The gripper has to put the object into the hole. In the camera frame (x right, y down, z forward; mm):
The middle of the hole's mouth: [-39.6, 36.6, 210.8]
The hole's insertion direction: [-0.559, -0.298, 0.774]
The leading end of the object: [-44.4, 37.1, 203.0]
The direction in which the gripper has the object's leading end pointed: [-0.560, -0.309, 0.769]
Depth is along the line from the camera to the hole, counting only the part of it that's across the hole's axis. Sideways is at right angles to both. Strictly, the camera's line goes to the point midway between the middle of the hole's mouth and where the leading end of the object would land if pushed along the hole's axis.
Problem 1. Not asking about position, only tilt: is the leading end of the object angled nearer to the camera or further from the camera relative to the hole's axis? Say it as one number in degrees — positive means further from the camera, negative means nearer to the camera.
-1
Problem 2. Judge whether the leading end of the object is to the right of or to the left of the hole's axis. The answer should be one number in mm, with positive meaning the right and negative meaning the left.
-5.7
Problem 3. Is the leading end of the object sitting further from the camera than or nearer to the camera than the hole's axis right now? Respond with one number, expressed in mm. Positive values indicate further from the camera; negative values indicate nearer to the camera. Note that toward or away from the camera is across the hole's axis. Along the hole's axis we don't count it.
-6.2
